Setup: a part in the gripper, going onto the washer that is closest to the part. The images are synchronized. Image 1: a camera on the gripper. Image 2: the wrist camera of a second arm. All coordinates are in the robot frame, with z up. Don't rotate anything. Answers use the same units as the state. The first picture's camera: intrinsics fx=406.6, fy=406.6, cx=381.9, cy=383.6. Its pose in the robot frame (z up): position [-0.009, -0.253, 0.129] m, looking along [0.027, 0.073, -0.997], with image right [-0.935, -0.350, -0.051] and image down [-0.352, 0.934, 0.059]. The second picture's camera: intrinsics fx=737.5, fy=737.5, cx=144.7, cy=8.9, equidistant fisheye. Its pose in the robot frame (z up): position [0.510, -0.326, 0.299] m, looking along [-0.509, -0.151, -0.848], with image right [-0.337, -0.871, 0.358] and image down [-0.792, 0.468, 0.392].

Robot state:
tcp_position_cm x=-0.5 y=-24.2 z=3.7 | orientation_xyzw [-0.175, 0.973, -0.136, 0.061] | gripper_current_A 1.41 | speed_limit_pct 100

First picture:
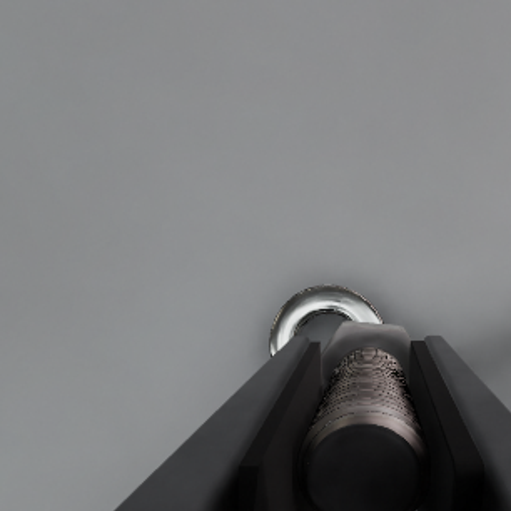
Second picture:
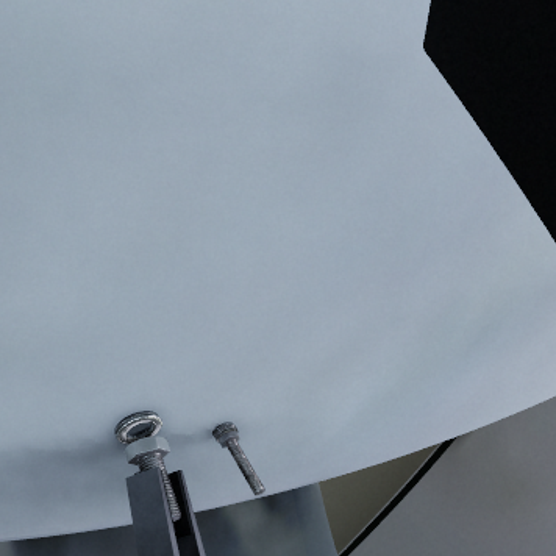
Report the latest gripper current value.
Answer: 1.41 A
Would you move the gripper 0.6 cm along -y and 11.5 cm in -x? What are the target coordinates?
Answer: x=-12.0 y=-24.8 z=3.7
